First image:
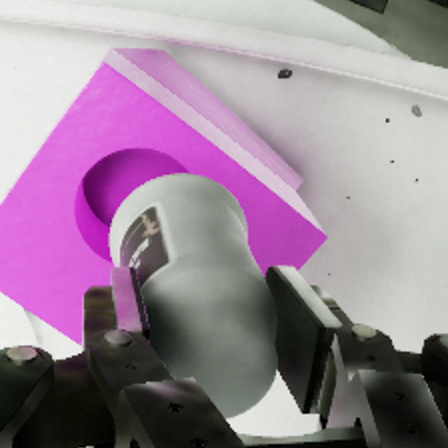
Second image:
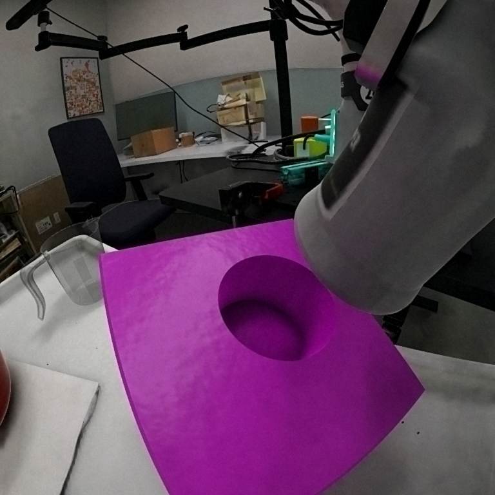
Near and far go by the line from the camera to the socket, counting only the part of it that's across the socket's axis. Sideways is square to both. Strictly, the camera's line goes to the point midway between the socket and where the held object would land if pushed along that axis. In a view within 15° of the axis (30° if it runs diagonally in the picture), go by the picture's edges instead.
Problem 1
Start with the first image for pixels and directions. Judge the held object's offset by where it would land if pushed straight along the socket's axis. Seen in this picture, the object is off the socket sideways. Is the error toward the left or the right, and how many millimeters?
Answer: Toward the right, 13 mm
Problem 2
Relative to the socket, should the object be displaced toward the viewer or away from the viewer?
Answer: Away from the viewer
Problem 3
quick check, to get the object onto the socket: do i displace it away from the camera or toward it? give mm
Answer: away from the camera, 2 mm
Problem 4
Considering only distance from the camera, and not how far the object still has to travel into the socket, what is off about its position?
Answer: It is too close to the camera
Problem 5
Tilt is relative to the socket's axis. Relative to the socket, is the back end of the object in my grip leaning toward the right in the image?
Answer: Yes
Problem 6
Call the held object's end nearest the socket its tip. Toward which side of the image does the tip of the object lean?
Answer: Left
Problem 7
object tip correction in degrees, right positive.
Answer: 5
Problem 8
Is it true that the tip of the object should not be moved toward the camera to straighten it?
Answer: Yes
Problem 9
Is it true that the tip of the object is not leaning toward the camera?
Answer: No
